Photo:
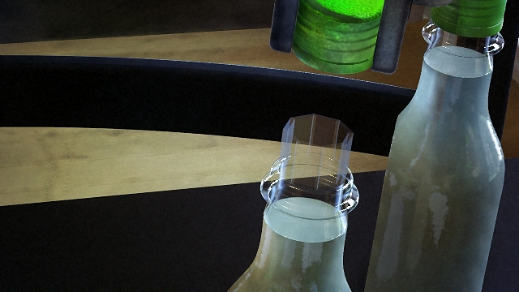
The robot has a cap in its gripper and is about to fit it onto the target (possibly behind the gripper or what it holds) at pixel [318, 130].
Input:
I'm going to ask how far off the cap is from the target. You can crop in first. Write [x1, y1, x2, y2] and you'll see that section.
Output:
[200, 0, 410, 210]
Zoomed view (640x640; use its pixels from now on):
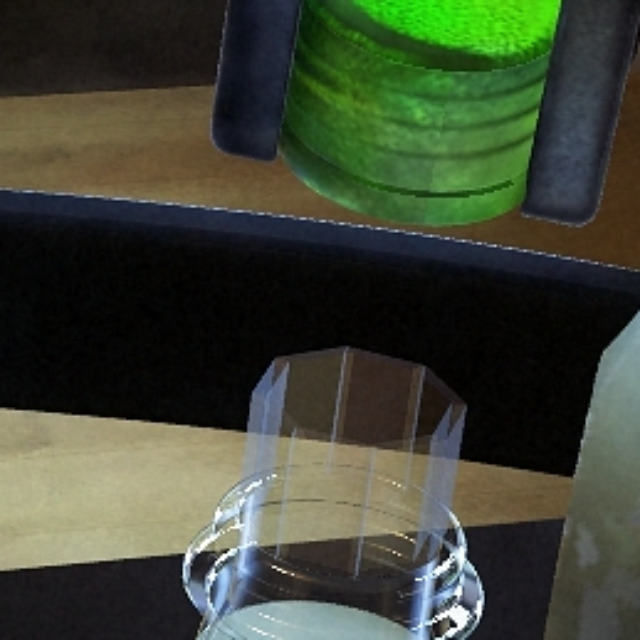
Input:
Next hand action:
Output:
Swing the cap's top 8° to the far side, pivoting on its leading end. Move the cap 1.1 mm left and 1.9 mm to the near side. Then slide it straight on.
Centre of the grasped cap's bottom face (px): [408, 147]
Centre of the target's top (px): [359, 398]
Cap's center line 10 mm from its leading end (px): [424, 58]
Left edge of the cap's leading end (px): [271, 124]
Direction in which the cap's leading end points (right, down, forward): [-0.13, 0.79, 0.60]
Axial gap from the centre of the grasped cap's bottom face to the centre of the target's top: 26.0 mm
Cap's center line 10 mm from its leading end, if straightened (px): [422, 50]
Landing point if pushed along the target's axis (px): [373, 390]
